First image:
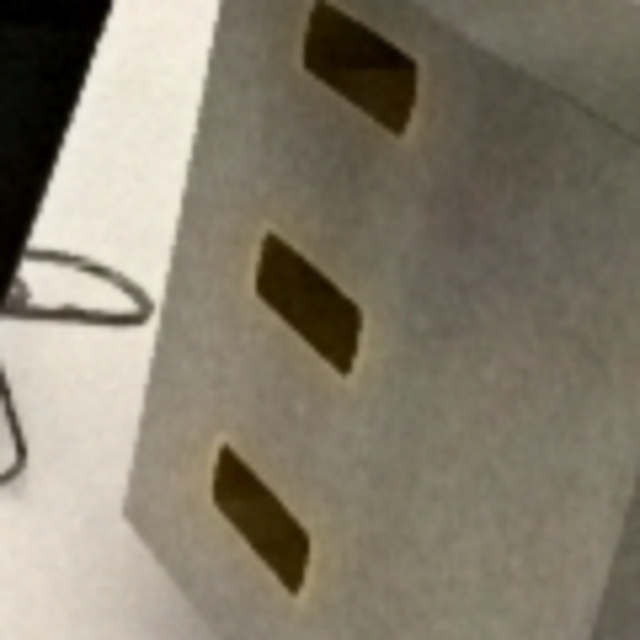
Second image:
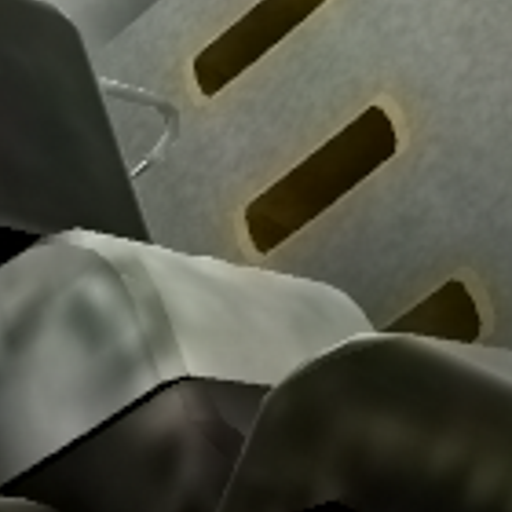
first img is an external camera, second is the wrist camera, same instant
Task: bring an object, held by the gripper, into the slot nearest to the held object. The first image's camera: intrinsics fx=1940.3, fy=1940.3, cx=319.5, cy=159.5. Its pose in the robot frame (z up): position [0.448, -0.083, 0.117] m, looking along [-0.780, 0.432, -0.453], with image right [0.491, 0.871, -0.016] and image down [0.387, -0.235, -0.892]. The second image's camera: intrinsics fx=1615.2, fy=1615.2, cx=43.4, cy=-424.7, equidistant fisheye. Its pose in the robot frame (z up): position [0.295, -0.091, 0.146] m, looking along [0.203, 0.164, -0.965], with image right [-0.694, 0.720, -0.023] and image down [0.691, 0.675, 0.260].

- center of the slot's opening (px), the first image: [306, 300]
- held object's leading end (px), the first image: [142, 293]
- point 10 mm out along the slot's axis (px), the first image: [189, 307]
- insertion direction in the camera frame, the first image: [0.85, -0.01, 0.53]
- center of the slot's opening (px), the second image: [319, 180]
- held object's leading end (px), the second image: [163, 155]
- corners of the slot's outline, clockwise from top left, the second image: [240, 210], [380, 98], [403, 148], [258, 260]
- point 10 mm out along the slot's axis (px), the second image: [239, 131]
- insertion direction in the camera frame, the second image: [0.70, 0.59, 0.40]
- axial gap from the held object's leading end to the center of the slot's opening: 16 mm
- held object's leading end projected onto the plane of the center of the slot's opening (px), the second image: [297, 233]
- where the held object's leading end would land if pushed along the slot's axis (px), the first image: [337, 283]
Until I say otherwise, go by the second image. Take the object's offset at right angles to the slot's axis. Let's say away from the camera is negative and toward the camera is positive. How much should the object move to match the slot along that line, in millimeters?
-1 mm
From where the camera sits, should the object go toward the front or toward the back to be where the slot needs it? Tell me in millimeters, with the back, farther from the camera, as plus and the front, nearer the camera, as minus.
+1 mm
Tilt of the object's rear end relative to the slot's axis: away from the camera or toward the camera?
toward
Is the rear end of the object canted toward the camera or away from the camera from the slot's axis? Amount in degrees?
6.6° toward
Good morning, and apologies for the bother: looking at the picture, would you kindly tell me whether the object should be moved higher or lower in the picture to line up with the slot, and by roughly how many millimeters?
Higher, by 5 mm
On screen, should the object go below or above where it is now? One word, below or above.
above
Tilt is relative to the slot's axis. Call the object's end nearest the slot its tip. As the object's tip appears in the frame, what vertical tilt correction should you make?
Tip tilted down
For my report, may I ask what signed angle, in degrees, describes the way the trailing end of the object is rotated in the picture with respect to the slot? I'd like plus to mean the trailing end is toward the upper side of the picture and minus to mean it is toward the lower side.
-11.4°
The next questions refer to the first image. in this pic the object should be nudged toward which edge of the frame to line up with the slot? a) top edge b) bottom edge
b
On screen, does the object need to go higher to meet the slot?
No
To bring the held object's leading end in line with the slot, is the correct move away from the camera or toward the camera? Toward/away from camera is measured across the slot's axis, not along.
away
